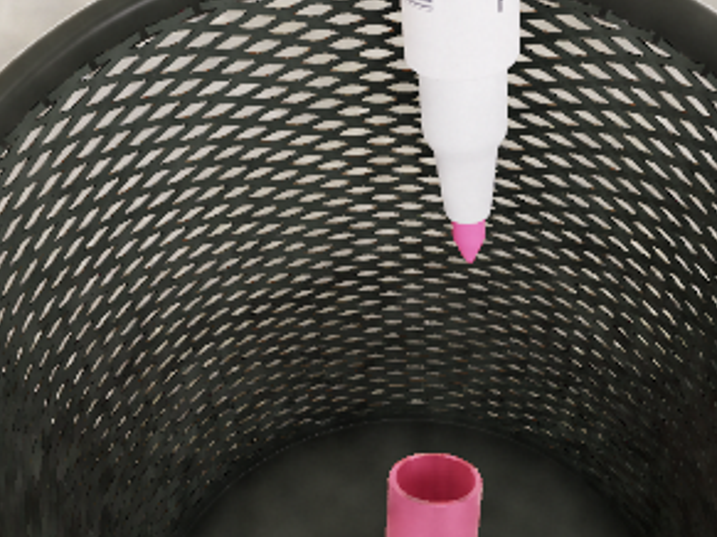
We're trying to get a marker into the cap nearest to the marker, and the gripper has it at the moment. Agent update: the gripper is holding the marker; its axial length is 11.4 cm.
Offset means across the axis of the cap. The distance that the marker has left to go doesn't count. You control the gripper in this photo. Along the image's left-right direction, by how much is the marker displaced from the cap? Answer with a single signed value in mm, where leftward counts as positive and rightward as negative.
-2 mm
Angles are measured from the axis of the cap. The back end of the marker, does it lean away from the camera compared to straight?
No
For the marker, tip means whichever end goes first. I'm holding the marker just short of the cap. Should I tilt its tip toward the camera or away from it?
Toward the camera.
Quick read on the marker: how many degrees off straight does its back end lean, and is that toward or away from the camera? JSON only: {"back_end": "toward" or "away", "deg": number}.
{"back_end": "toward", "deg": 11}
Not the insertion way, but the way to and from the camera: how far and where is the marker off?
1 mm too far from the camera
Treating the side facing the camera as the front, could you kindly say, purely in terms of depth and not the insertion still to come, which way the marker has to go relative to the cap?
Toward the front
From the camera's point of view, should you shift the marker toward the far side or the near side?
The near side
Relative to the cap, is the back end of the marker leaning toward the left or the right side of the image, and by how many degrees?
Toward the left side, 5 degrees
